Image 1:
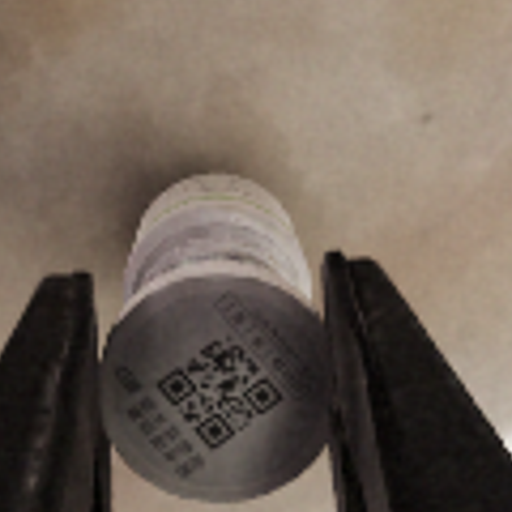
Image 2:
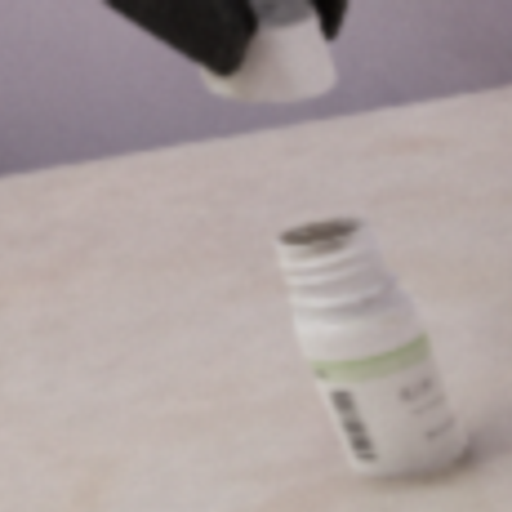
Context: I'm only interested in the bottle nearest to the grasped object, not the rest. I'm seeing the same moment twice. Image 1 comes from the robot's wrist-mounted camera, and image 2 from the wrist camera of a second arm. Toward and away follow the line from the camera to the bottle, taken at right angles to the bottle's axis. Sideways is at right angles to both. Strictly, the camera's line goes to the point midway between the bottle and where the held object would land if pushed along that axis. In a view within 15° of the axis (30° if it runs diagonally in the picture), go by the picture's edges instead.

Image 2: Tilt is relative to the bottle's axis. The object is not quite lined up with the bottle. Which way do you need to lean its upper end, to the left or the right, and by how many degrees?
To the left, 6°
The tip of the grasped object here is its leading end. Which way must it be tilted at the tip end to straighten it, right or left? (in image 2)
right
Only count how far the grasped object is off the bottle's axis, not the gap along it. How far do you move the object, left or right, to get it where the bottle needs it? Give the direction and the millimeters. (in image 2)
1.9 mm left
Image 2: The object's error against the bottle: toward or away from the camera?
Toward
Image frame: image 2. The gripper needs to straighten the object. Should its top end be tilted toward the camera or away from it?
away
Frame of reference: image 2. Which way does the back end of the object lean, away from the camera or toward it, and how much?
Toward the camera, 8 degrees.
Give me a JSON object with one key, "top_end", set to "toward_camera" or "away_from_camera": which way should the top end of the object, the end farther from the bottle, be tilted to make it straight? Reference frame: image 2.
{"top_end": "away_from_camera"}
